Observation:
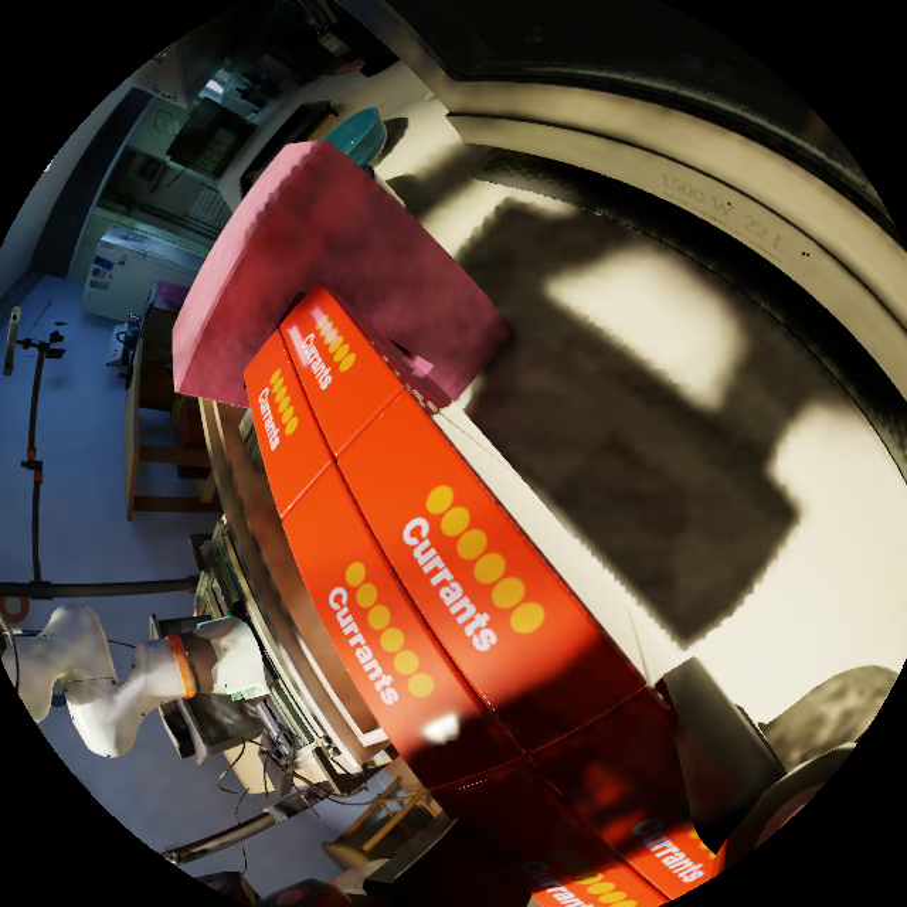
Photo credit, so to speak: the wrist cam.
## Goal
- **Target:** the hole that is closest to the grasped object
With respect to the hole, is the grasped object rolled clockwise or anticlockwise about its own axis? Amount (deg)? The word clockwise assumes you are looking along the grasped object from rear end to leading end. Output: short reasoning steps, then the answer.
Across its leading end, its midline runs from (326, 416) to (394, 344)
Matched to the hole, that would run from (332, 418) to (389, 341)
So it's rolled about 9° clockwise
Final answer: 9° clockwise

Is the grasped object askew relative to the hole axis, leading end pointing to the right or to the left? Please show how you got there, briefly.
Leading end at (359, 380)
50 mm back along its center line: (430, 485)
If it were straight, that would be at (443, 482)
The difference has a component of 11.8 px to the left
At about 3.69 px/mm, that's 11.8 / 3.69 = 3.2 mm
Its rear end leans asin(3.2 / 50) = 4° that way, so its leading end points to the right
Final answer: Right

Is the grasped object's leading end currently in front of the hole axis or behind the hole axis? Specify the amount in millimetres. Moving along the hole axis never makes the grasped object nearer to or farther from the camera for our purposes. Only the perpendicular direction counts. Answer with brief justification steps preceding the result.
Leading end at (359, 380), hole at (351, 372)
Gap along the axis ≈ 11.3 mm
Pushed straight in, it lands at (345, 364)
Its miss has a component of 10.0 px toward the viewer
Scale that way ≈ 1.9 px/mm
Offset = 10.0 / 1.9 = 5.3 mm
Final answer: 5.3 mm in front

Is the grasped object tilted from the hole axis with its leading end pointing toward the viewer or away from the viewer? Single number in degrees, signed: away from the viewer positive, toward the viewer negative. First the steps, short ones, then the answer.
If it were straight, the grasped object would be seen about 45° from end-on
It's seen about 41° from end-on
Its rear end leans 45 - 41 = 4° toward the viewer, so its leading end points away from the viewer
Final answer: 4
